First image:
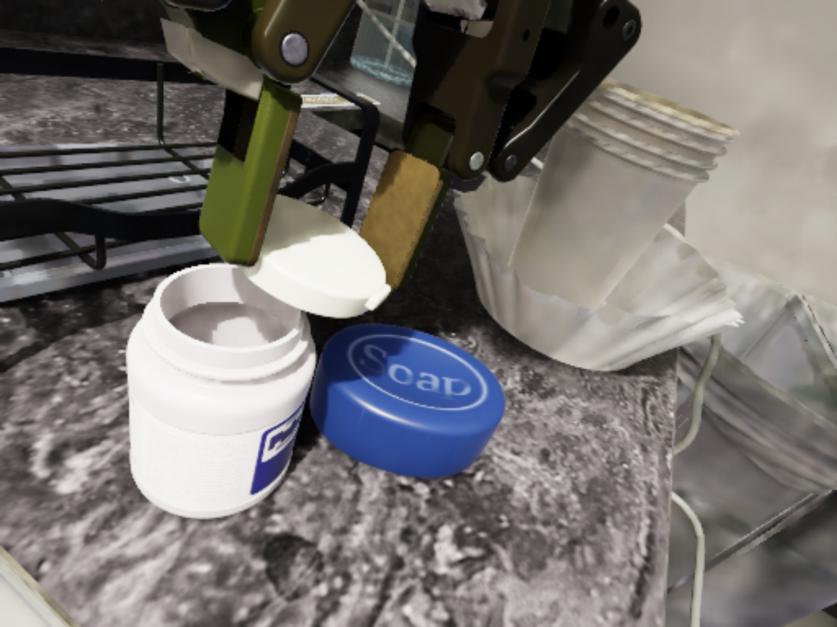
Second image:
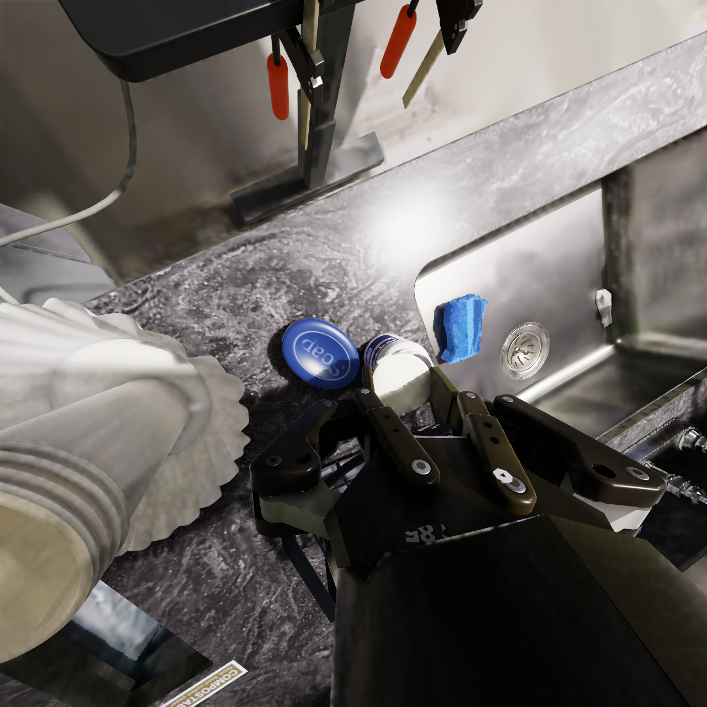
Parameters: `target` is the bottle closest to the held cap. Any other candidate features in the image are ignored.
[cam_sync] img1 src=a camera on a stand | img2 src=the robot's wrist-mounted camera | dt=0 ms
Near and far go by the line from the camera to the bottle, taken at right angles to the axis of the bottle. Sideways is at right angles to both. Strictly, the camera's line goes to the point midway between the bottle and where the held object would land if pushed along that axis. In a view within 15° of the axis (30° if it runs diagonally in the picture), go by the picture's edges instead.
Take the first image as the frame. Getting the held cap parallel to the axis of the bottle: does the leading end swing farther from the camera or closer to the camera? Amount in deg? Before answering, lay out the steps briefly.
Leading end at (303, 263)
10 mm back along its center line: (319, 233)
If it were straight, that would be at (310, 230)
The difference has a component of 0.4 px farther from the camera
At about 1.83 px/mm, that's 0.4 / 1.83 = 0.2 mm
Its back end leans asin(0.2 / 10) = 1° that way, so its leading end points closer to the camera
So: farther, 1°
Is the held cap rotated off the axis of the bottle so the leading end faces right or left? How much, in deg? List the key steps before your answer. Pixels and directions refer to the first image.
Leading end at (303, 263)
10 mm back along its center line: (319, 233)
If it were straight, that would be at (310, 230)
The difference has a component of 10.0 px right
At about 3.97 px/mm, that's 10.0 / 3.97 = 2.5 mm
Its back end leans asin(2.5 / 10) = 14° that way, so its leading end points left
So: left, 14°
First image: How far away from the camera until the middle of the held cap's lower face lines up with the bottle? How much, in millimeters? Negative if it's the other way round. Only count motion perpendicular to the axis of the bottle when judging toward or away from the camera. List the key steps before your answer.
The first image: leading end at (303, 263), bottle at (234, 303)
The second image: leading end at (399, 381), bottle at (413, 374)
Let g be the gap along the axis, d the offset away from the first image's camera, and s the offset to the right in the first image
s ≈ 15.4 mm
In the first image it looks 12.8 mm out along the axis: 0.79 g + 0.61 d - 0.04 s = 12.8
In the second image it looks 9.6 mm across the axis (down is positive): 0.99 d + 0.15 s = 9.6
Solving: g = 11.3 mm, d = 7.4 mm
So: -7.4
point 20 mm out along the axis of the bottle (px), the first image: (242, 236)
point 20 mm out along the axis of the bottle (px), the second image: (426, 383)
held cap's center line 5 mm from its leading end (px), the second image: (400, 383)
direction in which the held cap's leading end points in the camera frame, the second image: [0.00, -0.15, 0.99]
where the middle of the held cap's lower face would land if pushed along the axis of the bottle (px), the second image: (393, 376)
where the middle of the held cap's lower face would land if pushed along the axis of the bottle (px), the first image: (296, 296)
